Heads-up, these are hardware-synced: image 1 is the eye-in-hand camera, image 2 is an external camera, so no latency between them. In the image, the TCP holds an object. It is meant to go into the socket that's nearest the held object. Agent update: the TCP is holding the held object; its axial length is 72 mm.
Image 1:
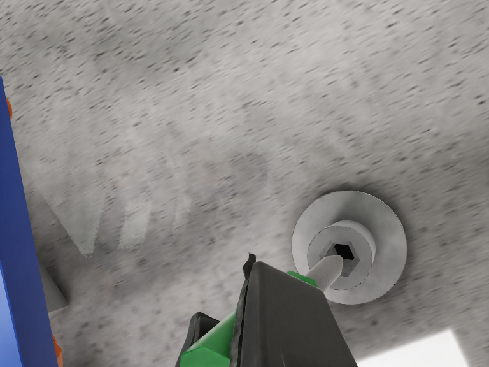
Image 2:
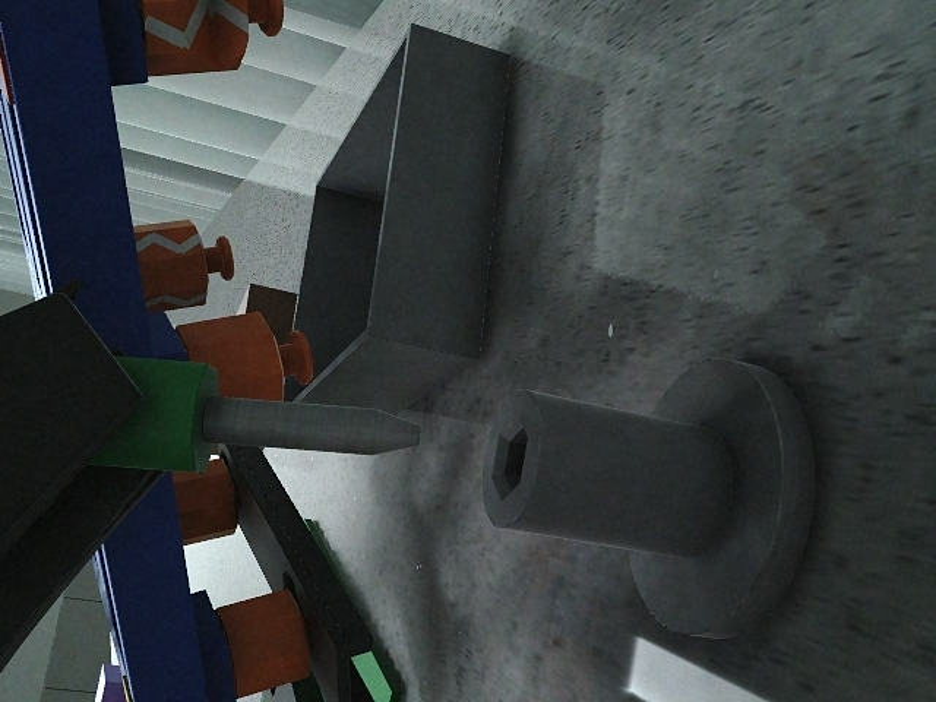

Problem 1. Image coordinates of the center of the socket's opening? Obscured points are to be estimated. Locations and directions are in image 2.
[509, 458]
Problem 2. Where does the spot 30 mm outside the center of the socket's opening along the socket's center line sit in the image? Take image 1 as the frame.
[329, 271]
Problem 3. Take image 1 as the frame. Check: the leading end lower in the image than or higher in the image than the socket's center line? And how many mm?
1.5 mm higher
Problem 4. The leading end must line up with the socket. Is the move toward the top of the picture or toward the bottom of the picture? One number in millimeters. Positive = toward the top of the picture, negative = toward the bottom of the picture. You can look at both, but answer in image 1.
-1.5
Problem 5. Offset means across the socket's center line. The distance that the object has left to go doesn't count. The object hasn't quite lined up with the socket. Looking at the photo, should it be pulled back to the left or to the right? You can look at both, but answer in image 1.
It should be pulled back to the left.
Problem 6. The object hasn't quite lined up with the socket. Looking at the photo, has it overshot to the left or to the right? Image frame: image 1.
It has overshot to the right.
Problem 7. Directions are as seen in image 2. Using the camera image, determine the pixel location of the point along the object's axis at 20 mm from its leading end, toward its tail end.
[287, 425]
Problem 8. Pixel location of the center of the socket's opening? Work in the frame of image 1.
[339, 258]
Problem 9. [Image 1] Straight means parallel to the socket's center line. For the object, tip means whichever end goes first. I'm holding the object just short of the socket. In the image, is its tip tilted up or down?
Up
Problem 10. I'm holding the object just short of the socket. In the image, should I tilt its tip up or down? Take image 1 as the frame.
Down
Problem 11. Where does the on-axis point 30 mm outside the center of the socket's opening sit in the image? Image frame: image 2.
[323, 423]
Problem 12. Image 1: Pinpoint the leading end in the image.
[338, 259]
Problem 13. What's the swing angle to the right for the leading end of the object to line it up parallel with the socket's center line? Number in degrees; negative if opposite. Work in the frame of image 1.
-14
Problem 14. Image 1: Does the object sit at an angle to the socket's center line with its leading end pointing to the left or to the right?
Right
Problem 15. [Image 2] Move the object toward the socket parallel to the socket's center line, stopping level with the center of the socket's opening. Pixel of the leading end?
[514, 453]
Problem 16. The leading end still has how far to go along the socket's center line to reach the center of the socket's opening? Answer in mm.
15.5 mm
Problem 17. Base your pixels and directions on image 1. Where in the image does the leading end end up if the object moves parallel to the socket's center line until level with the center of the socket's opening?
[343, 253]
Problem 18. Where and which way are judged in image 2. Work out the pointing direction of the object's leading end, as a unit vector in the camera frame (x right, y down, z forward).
[1.00, 0.08, 0.02]
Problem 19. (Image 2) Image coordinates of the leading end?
[420, 435]
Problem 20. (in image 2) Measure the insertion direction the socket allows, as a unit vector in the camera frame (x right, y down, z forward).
[0.92, 0.20, 0.32]
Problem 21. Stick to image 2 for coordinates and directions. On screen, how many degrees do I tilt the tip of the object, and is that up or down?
6°, down
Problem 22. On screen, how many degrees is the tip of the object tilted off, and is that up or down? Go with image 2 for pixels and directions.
6°, up
